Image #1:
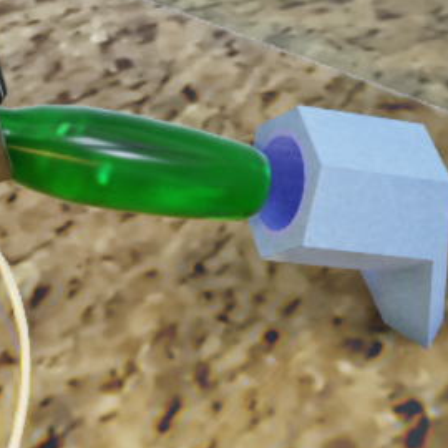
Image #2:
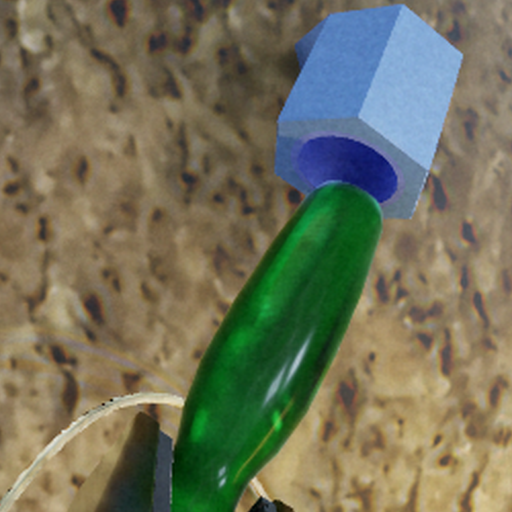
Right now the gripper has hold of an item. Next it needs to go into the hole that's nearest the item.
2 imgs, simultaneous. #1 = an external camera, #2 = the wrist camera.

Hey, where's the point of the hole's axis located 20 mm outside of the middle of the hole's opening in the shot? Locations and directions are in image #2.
[318, 242]

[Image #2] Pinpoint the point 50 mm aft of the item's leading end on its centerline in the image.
[251, 390]

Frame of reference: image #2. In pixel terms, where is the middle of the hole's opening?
[346, 172]

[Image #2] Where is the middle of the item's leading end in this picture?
[351, 199]

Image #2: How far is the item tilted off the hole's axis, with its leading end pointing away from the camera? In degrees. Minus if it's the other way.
+1

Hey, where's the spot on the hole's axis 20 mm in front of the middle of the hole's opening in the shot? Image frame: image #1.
[208, 173]

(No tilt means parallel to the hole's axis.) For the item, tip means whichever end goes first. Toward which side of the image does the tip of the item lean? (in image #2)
Right

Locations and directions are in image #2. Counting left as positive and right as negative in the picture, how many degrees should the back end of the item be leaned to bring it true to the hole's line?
-5°

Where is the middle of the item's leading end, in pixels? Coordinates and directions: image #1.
[262, 186]

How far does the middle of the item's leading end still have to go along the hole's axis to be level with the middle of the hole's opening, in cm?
0.6 cm

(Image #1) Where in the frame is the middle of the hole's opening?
[278, 182]

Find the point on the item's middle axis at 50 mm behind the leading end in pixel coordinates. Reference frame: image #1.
[70, 153]

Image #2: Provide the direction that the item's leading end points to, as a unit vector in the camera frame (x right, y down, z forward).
[0.42, -0.70, 0.57]

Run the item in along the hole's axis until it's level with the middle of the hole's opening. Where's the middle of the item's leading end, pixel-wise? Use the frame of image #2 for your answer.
[359, 178]

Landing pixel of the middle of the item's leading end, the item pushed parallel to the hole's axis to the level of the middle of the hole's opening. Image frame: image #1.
[284, 189]

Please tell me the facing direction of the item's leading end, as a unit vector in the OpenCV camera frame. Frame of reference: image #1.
[0.93, 0.20, 0.30]

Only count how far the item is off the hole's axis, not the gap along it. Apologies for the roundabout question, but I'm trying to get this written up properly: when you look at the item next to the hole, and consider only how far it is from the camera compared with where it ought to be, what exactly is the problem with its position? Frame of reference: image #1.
It's too close to the camera

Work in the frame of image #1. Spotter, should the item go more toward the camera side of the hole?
No
